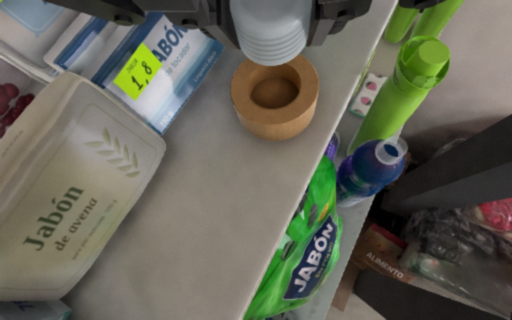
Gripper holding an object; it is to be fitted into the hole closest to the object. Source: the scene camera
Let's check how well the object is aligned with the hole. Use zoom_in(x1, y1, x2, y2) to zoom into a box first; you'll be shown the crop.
zoom_in(160, 0, 320, 160)
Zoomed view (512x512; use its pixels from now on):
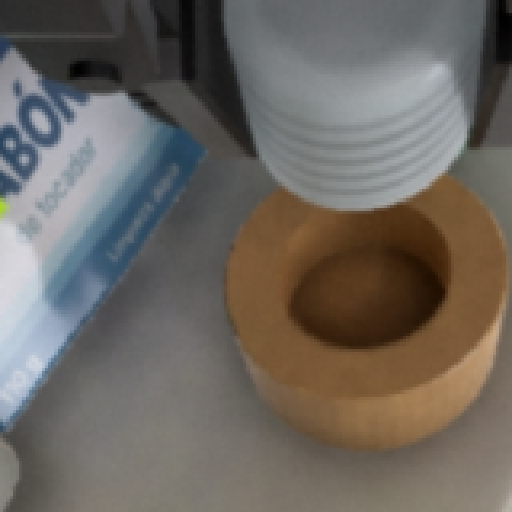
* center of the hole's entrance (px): x=363, y=271
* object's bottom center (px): x=361, y=104
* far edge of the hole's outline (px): x=357, y=199
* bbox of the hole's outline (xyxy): [276, 198, 451, 348]
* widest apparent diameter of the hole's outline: 176 px
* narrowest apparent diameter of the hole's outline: 148 px
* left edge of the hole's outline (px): x=276, y=281
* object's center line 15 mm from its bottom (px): x=353, y=24
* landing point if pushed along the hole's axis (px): x=373, y=267
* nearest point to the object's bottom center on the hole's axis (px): x=347, y=109
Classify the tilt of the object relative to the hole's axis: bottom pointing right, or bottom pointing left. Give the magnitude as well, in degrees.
right, 1 degree
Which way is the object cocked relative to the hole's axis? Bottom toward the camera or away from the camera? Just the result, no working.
away
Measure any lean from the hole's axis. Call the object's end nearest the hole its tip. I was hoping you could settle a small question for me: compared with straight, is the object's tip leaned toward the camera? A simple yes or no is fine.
No
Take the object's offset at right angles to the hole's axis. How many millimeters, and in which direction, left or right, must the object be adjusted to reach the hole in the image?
1.9 mm, left
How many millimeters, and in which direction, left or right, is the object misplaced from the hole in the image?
1.9 mm, right
